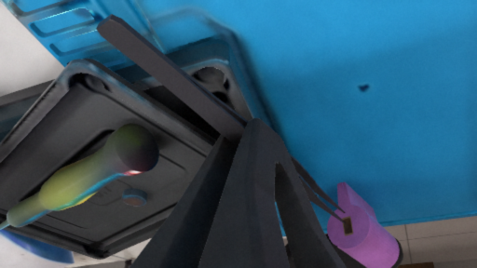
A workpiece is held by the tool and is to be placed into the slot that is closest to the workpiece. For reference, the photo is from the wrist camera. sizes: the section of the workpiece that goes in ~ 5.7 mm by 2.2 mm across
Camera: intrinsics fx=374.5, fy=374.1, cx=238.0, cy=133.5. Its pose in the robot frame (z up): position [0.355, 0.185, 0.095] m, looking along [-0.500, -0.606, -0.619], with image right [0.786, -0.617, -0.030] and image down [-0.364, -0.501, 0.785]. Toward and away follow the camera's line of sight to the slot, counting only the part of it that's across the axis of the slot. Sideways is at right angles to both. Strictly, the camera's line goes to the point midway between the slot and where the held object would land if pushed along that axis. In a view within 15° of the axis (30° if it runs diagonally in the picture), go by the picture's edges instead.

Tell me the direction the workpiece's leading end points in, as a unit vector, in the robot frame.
[-0.01, -1.00, -0.02]

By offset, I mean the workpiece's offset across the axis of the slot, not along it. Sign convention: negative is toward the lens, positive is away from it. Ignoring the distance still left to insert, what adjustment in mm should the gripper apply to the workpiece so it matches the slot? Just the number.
-1.9

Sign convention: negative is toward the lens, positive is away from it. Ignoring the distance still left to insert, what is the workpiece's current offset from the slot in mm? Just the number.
1.9

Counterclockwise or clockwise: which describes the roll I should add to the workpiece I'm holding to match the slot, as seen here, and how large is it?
Counterclockwise, 8°.

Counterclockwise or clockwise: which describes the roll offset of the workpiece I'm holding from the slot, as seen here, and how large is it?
Clockwise, 8°.

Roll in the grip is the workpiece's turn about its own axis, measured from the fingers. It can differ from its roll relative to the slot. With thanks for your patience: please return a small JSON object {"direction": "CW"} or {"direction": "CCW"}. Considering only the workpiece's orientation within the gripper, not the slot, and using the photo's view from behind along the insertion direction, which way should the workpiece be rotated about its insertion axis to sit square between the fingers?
{"direction": "CCW"}

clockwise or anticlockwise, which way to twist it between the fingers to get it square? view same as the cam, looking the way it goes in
anticlockwise

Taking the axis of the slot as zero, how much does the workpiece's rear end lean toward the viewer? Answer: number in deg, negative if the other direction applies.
1

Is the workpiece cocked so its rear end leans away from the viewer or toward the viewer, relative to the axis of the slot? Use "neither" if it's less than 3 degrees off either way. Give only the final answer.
neither

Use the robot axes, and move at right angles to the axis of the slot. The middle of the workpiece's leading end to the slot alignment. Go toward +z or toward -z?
+z

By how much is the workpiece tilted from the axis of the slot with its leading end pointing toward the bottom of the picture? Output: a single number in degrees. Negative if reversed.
0

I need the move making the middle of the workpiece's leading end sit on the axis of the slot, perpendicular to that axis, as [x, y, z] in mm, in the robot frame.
[-0.3, 0.0, 2.7]
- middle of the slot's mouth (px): (347, 225)
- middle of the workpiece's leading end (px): (344, 217)
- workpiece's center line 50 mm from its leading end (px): (282, 168)
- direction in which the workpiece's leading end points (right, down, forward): [0.61, 0.49, 0.62]
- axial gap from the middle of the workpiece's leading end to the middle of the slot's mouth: 0.25 cm
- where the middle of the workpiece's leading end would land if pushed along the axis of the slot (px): (347, 219)
